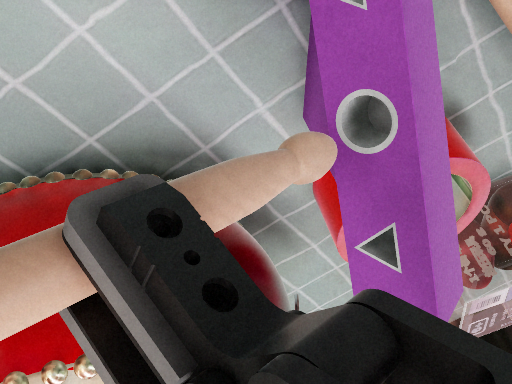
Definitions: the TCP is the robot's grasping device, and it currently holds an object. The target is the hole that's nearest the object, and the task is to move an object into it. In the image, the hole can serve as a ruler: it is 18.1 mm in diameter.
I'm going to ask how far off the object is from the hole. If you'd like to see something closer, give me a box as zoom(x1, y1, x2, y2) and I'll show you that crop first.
zoom(190, 0, 460, 270)
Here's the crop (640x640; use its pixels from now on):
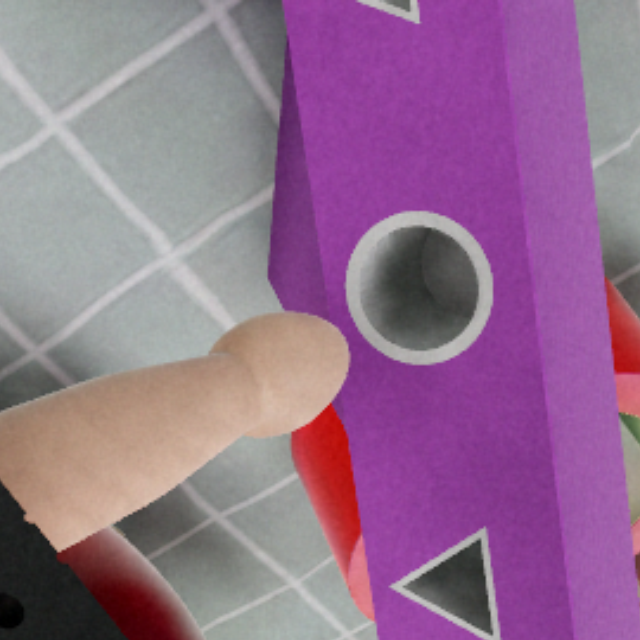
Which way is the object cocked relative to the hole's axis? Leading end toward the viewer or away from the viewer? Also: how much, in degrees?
toward, 14°
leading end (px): (329, 348)
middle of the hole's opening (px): (417, 289)
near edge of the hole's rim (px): (473, 263)
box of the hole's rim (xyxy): [358, 225, 478, 350]
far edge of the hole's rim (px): (364, 313)
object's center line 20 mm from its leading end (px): (224, 394)
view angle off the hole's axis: 22°
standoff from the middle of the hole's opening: 33.7 mm
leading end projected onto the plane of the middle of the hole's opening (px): (424, 303)
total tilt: 14°
